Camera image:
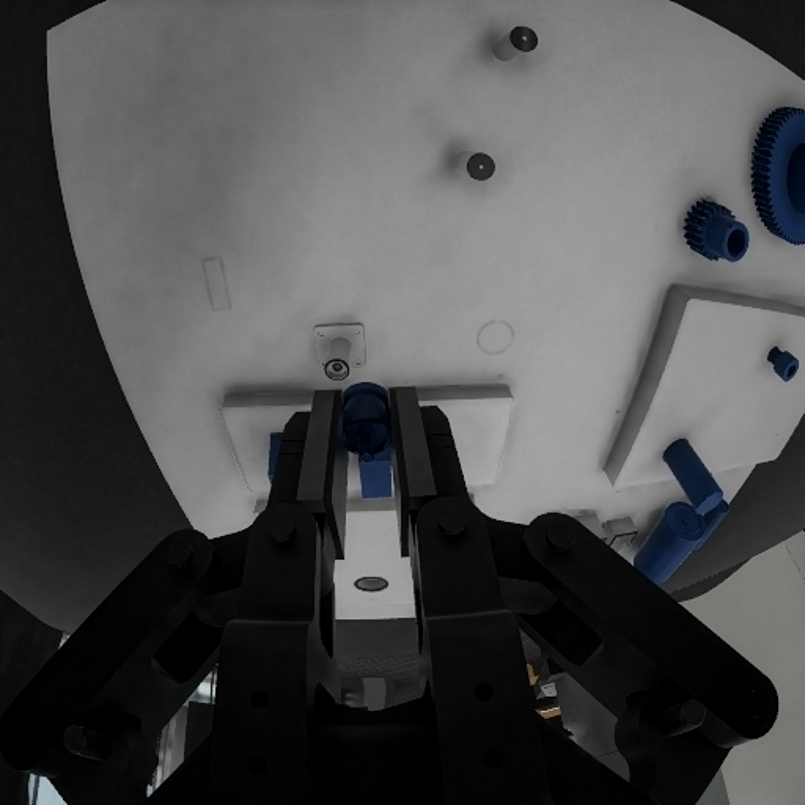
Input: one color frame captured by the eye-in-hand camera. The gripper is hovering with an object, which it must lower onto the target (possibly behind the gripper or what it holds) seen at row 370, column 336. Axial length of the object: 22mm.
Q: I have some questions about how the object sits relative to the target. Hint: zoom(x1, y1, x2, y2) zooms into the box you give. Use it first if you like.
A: zoom(270, 330, 440, 500)
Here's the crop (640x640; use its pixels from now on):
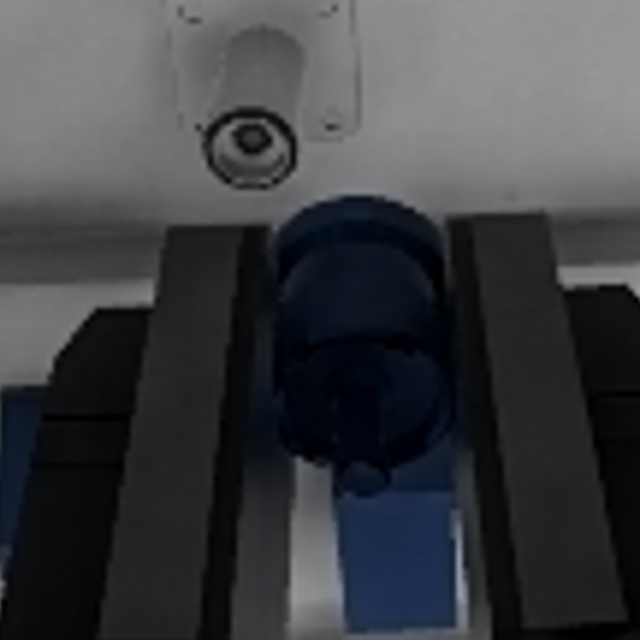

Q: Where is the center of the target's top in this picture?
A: (250, 152)

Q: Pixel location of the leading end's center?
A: (358, 271)

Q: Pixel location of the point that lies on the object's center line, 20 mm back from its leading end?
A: (359, 458)

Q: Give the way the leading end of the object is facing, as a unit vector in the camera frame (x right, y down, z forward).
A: [-0.07, -0.60, 0.80]

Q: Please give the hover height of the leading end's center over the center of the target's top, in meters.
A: 0.0214 m

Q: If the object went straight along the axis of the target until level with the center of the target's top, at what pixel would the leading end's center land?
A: (363, 120)

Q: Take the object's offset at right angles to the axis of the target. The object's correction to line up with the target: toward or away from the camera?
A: Away

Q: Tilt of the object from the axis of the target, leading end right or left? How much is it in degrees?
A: left, 0.8°

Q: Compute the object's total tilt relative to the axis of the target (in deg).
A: 0.9°

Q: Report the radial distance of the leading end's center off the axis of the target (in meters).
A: 0.0103 m
